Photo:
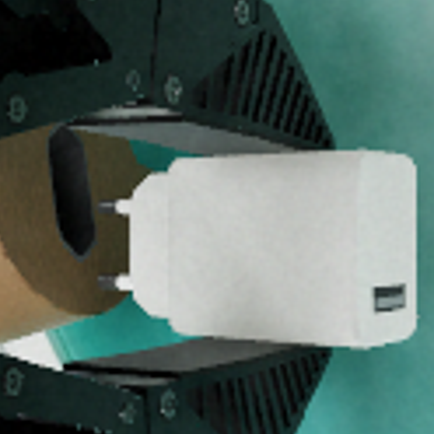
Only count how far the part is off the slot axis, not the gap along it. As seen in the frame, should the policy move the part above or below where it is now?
Above
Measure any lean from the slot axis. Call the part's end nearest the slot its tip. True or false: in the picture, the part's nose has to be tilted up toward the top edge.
False
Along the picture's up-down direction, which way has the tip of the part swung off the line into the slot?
Upward
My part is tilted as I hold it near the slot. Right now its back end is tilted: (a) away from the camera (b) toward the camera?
b
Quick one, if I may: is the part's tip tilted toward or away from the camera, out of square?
Away
